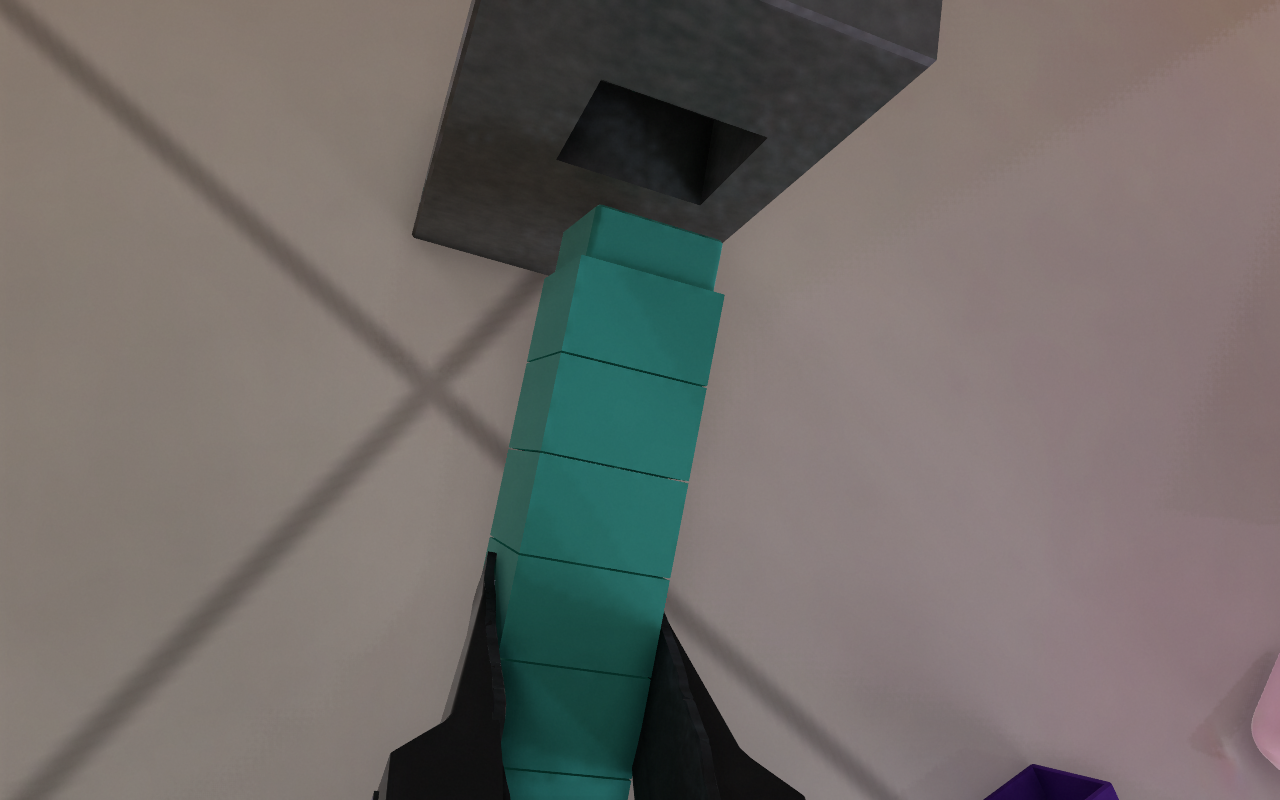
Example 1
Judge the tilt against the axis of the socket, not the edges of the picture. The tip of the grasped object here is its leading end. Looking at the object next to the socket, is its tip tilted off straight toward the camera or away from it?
Its tip is tilted off toward the camera.

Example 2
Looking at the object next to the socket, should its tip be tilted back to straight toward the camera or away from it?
Its tip should be tilted back away from the camera.

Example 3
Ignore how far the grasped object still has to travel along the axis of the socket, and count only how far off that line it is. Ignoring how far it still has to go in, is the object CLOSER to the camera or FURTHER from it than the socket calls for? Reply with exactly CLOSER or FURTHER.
FURTHER

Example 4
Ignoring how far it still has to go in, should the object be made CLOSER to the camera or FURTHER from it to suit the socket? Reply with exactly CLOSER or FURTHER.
CLOSER

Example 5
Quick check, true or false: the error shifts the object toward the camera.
False
